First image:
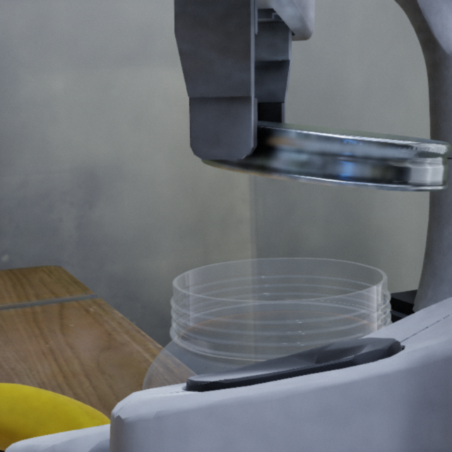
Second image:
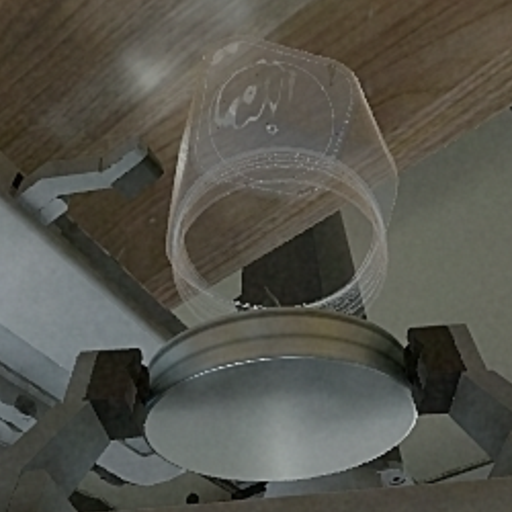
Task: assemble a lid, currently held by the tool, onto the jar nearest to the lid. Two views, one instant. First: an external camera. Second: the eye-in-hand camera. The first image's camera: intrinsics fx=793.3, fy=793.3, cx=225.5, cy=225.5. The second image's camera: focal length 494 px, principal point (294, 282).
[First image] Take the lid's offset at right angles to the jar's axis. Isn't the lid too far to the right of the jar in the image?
Yes
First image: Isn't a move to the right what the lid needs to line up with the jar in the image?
No
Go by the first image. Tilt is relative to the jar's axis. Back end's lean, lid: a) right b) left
a
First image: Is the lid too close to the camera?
Yes.
